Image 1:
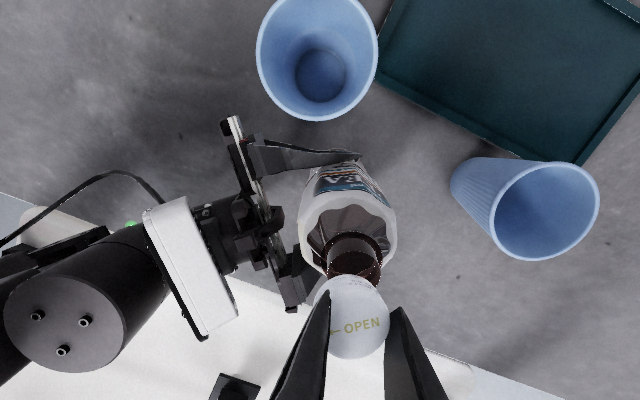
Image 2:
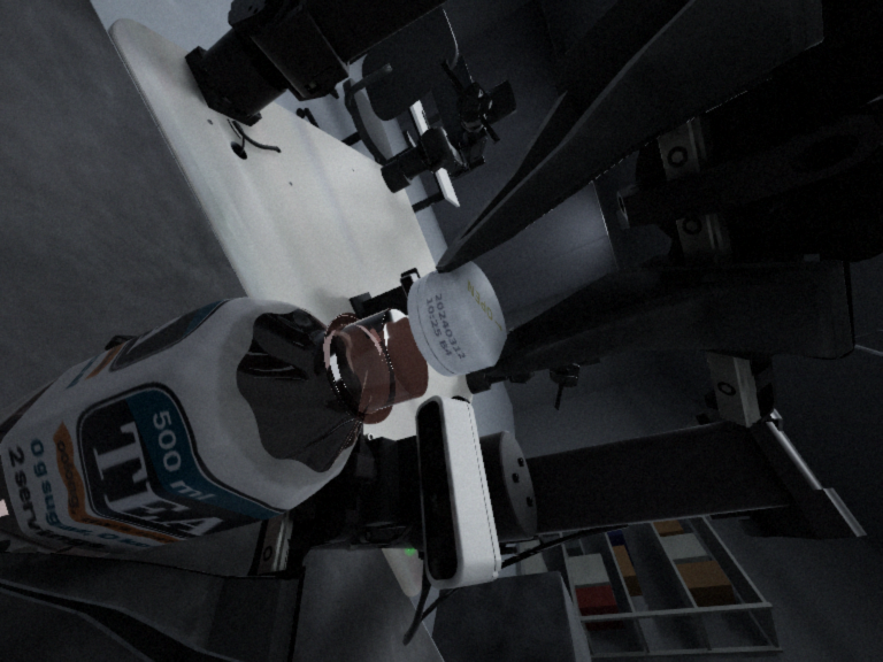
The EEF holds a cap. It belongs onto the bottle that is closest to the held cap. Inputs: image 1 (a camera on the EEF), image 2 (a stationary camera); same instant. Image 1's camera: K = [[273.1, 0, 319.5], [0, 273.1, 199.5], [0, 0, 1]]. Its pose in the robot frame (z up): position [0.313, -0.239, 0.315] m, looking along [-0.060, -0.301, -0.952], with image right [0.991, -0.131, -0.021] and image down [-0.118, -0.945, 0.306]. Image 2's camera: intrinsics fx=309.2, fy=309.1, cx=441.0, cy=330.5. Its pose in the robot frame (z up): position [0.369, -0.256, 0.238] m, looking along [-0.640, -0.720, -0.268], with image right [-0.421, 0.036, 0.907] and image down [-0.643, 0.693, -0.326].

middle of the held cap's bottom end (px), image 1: x=346, y=306
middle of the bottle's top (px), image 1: x=353, y=275
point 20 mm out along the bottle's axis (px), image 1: x=358, y=304
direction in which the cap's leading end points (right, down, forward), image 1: [-0.09, -0.12, 0.99]
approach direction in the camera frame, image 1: [0.02, -0.31, 0.95]
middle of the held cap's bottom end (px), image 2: x=439, y=326
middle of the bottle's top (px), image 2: x=408, y=351
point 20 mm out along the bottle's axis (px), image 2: x=480, y=326
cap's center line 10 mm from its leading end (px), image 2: x=469, y=315
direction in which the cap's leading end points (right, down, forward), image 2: [-0.84, 0.29, 0.47]
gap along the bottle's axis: 7 mm
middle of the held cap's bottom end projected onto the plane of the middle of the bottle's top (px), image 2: x=418, y=334
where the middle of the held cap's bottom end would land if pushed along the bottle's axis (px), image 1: x=345, y=296
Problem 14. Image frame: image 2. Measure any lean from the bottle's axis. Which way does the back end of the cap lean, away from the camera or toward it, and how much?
Toward the camera, 12 degrees.
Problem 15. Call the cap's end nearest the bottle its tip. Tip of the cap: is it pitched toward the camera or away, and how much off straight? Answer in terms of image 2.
Away, 12°
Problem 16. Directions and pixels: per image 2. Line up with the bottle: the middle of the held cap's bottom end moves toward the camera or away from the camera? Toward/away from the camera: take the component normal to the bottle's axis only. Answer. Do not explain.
toward
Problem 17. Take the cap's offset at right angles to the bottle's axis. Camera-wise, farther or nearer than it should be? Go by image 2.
Farther
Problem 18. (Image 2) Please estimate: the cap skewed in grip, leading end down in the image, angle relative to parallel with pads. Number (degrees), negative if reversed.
1
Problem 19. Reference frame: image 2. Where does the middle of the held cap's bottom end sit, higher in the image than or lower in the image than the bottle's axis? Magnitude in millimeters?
higher, 4 mm
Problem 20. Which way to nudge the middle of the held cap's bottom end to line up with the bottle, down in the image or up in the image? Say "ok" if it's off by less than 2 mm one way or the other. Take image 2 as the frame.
down
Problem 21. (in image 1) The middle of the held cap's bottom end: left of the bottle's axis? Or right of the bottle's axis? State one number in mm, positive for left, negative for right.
5
